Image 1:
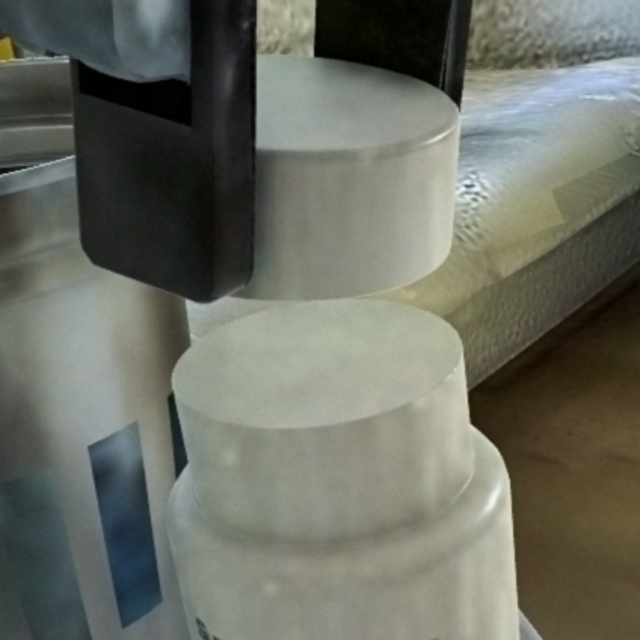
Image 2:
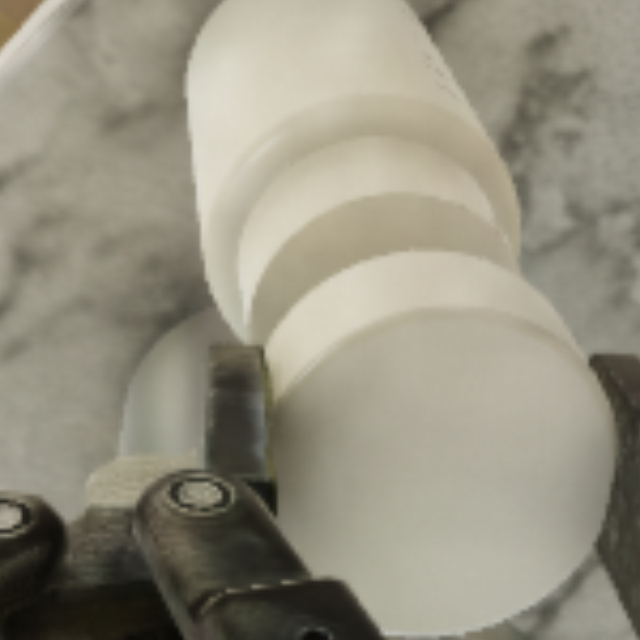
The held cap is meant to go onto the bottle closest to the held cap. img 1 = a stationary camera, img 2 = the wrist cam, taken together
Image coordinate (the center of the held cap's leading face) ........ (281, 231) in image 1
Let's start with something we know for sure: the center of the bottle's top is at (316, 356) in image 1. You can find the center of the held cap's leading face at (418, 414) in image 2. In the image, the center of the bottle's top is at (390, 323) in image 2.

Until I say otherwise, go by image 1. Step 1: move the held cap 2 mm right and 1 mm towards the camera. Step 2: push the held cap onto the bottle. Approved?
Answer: No. Swing the held cap's back end 8.5° left and 3.0° away from the camera, pivoting on its leading end. Then make that move, and slide it straight on.
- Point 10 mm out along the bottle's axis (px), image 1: (307, 291)
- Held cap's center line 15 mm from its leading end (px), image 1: (283, 124)
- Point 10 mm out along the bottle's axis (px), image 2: (402, 362)
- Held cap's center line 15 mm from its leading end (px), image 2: (437, 470)
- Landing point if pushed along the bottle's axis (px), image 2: (394, 338)
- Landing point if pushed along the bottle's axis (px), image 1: (298, 356)
